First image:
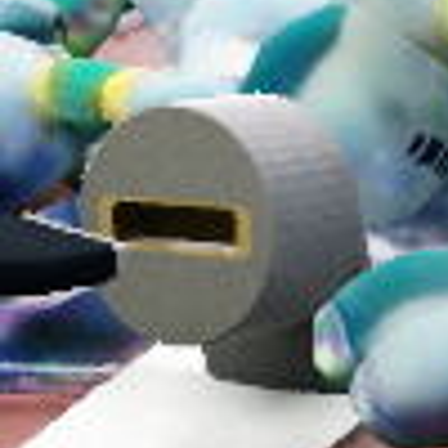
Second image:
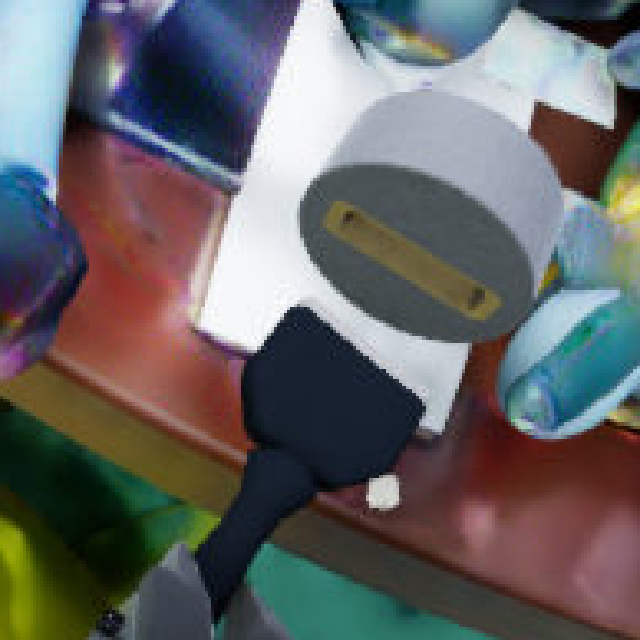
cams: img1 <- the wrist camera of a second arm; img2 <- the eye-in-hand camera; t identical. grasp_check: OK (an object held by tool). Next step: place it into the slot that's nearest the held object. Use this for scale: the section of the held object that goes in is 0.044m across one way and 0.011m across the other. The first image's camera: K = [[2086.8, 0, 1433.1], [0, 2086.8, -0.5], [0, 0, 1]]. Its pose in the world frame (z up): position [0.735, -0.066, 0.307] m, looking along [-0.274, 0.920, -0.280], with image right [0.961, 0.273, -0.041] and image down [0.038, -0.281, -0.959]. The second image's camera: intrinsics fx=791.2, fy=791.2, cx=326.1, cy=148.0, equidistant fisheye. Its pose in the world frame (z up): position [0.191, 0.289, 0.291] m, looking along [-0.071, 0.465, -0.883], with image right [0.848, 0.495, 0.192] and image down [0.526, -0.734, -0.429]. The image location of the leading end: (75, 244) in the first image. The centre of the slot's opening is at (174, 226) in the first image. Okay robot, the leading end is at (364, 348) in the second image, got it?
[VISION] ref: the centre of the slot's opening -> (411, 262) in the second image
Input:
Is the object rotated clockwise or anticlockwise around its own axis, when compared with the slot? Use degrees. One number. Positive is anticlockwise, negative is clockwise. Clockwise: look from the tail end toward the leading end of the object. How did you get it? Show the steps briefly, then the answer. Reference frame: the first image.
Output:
Across its leading end, its midline runs from (74, 259) to (76, 228)
Matched to the slot, that would run from (76, 259) to (75, 228)
So it's rolled about 8° clockwise
Answer: -8
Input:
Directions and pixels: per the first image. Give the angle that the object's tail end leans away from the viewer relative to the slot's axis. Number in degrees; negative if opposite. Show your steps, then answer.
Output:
If it were straight, the object would be seen about 50° from end-on
It's seen about 54° from end-on
Its tail end leans 54 - 50 = 4° away from the viewer, so its leading end points toward the viewer
Answer: 4
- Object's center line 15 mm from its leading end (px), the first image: (23, 253)
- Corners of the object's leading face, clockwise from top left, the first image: (23, 212), (131, 244), (128, 276), (21, 243)
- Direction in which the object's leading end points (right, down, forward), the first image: [0.34, -0.06, 0.94]
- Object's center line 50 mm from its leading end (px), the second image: (261, 502)
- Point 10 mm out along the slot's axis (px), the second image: (397, 288)
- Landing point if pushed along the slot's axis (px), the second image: (410, 262)
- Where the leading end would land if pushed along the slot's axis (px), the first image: (173, 226)
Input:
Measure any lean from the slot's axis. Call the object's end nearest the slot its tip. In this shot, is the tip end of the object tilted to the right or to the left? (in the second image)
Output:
It's tilted to the right.
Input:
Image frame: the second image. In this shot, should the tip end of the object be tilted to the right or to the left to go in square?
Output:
It should be tilted to the left.
